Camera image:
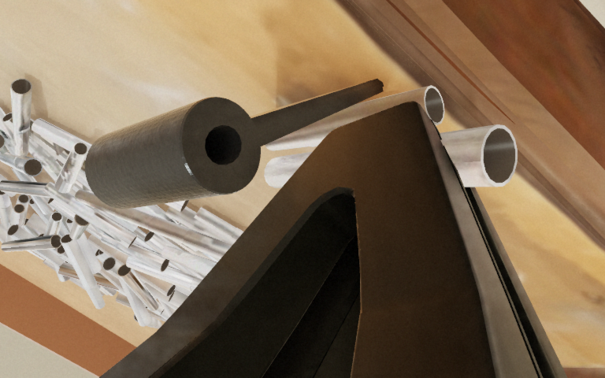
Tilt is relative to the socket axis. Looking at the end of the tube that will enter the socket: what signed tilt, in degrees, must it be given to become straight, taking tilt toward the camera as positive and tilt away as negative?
4°
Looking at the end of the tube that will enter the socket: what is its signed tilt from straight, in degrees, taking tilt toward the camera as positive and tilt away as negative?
-4°
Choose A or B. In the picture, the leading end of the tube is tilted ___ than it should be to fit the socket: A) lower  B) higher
B
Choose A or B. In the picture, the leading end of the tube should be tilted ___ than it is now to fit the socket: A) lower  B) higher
A
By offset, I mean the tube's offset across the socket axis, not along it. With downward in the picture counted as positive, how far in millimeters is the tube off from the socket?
+6.6 mm
